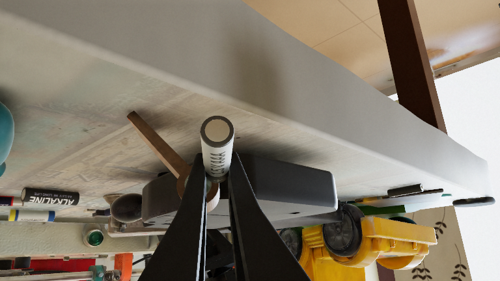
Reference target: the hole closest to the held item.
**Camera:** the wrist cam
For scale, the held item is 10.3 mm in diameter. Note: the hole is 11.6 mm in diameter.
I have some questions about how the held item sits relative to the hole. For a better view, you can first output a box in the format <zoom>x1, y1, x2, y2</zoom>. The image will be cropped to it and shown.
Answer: <zoom>160, 120, 270, 230</zoom>
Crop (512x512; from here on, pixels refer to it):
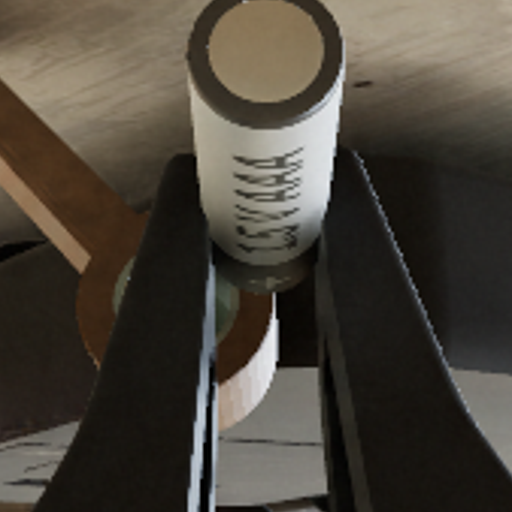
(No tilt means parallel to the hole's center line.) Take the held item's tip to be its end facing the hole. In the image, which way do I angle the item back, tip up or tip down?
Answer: Tip up
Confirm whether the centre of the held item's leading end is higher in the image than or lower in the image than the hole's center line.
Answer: lower
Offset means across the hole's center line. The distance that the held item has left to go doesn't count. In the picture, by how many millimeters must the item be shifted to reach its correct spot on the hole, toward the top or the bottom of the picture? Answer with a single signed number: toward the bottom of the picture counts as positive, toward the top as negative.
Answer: -2 mm
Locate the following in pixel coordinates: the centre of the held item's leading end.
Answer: (264, 244)
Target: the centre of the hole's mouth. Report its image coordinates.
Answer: (176, 299)
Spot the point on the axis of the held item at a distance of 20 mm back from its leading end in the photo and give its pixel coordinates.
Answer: (265, 170)
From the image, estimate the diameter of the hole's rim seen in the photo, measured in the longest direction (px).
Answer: 109 px
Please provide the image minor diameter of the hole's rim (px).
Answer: 104 px
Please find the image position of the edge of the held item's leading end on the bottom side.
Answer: (262, 298)
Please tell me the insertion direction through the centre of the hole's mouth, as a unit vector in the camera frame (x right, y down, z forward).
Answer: [-0.08, 0.32, 0.94]
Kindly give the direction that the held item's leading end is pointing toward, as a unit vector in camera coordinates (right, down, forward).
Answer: [-0.09, 0.37, 0.93]
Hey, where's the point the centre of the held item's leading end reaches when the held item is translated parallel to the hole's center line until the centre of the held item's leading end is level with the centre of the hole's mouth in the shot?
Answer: (267, 319)
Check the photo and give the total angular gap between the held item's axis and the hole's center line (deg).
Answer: 3°
